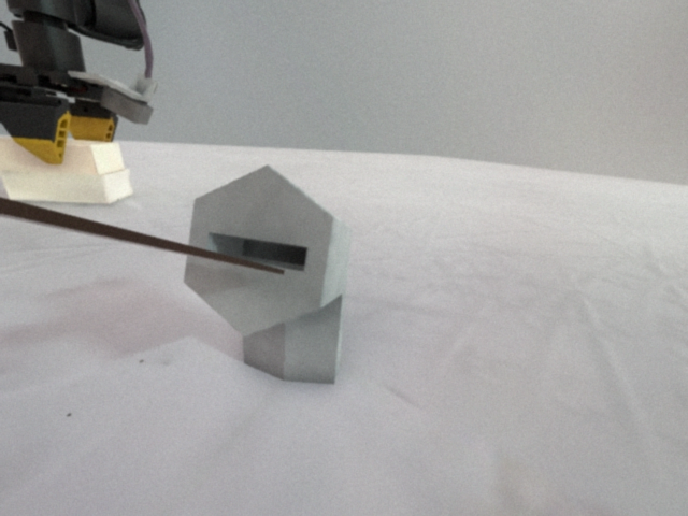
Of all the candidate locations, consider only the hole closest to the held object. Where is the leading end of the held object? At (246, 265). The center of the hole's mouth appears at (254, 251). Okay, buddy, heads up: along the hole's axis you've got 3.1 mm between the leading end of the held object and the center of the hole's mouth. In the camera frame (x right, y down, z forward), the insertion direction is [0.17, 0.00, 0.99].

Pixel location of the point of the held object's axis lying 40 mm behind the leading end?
(114, 235)
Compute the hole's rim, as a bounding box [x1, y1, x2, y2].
[205, 232, 307, 271]
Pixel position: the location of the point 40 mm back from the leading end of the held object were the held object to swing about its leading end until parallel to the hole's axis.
(118, 272)
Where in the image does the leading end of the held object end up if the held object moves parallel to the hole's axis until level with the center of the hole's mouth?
(251, 264)
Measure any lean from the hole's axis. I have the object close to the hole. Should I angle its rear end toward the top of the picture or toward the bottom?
Bottom
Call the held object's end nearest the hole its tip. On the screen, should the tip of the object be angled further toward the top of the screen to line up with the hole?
Yes
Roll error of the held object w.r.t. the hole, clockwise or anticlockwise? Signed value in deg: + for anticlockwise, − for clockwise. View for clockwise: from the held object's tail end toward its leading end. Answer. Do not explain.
-1.1
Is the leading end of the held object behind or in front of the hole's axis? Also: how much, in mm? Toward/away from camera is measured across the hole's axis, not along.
behind, 1.2 mm
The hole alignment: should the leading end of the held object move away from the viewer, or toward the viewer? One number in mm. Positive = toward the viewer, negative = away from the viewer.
1.2
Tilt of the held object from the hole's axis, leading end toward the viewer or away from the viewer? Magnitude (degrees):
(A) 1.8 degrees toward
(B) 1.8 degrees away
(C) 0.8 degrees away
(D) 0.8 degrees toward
A
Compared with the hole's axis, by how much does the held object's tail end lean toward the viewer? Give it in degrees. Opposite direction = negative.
-1.8
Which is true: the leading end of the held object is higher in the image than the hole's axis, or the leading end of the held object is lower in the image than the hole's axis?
lower
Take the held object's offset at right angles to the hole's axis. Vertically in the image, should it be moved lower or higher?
Higher
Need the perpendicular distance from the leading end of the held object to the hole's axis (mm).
4.2 mm
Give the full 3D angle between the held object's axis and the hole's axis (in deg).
8.5 degrees
